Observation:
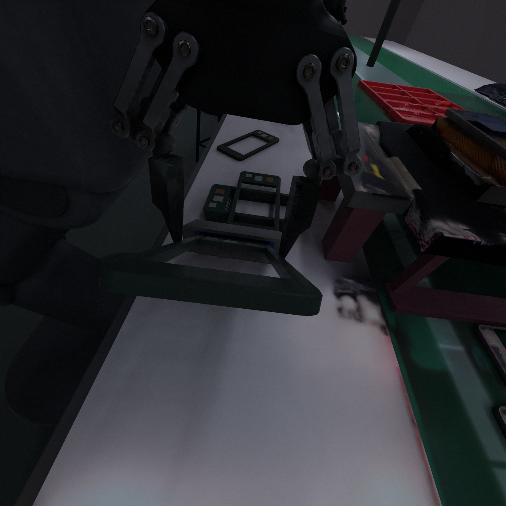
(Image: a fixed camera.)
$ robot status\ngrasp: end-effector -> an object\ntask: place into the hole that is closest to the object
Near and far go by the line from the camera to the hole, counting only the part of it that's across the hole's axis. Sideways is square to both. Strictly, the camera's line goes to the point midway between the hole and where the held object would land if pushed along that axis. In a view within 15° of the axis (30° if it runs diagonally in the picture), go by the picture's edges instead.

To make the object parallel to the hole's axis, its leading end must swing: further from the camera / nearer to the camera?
Nearer
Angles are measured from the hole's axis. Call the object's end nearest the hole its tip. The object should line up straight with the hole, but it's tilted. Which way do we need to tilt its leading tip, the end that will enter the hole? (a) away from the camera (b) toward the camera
b
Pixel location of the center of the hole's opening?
[234, 240]
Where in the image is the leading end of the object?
[233, 243]
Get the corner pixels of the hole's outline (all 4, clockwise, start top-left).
[199, 231], [269, 241], [268, 248], [198, 238]
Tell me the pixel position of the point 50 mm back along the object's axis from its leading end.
[231, 248]
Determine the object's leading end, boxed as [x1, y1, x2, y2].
[200, 235, 265, 250]
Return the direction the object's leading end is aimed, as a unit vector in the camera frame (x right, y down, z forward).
[-0.05, -0.14, 0.99]
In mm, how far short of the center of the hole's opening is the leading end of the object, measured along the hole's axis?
Can't tell exactly at this size: about 0 to 14 mm. A closer look would settle it.
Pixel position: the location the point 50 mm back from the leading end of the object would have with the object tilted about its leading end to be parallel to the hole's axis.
[226, 257]
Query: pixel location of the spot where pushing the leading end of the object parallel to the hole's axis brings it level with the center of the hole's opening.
[234, 241]
